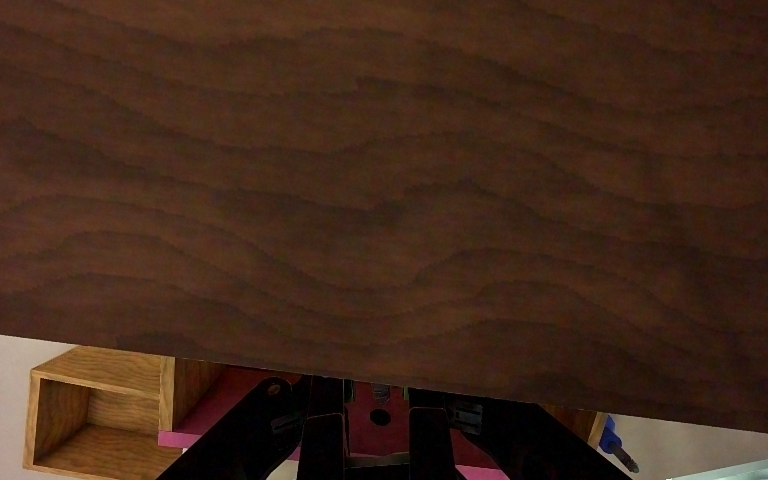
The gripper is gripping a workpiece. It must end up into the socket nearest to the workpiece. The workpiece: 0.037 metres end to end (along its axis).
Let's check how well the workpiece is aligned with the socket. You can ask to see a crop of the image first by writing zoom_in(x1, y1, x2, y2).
zoom_in(330, 360, 430, 460)
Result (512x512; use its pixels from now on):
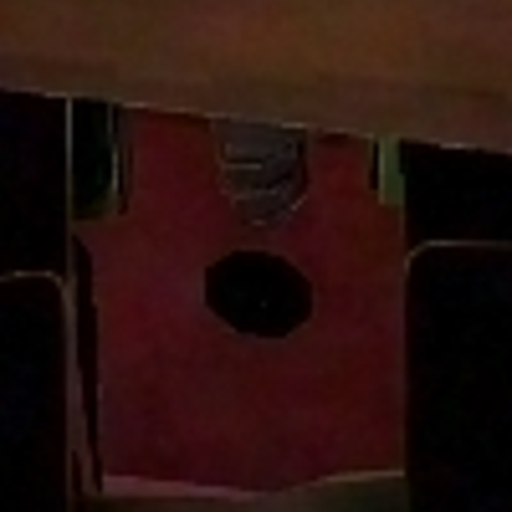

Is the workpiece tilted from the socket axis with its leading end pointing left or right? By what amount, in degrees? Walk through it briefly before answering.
Leading end at (266, 214)
10 mm back along its center line: (260, 130)
If it were straight, that would be at (281, 130)
The difference has a component of 21.4 px left
At about 9.65 px/mm, that's 21.4 / 9.65 = 2.2 mm
Its tail end leans asin(2.2 / 10) = 13° that way, so its leading end points right
Answer: 13° right
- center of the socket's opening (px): (259, 286)
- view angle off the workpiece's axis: 50°
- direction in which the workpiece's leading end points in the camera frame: [0.06, 0.98, 0.18]
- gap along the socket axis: 9.1 mm
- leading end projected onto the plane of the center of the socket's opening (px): (252, 289)
